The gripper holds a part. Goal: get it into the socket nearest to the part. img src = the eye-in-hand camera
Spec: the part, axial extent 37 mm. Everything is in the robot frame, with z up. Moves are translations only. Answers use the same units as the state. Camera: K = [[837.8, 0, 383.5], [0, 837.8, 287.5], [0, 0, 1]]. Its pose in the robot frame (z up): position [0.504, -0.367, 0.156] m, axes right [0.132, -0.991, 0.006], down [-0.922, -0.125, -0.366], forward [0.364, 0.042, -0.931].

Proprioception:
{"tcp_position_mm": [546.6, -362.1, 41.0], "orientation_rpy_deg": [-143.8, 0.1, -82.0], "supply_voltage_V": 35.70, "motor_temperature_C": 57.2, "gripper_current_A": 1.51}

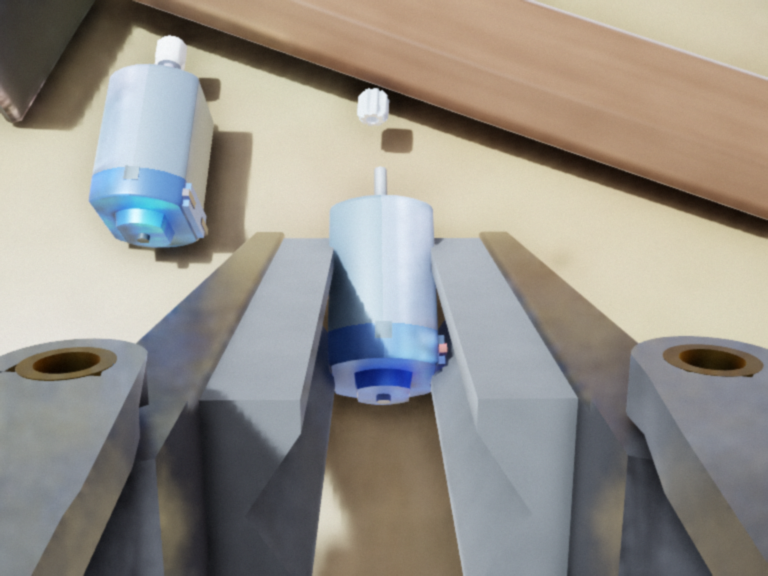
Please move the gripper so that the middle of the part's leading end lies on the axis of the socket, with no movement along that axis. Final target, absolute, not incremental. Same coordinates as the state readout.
[546.4, -360.0, 32.3]
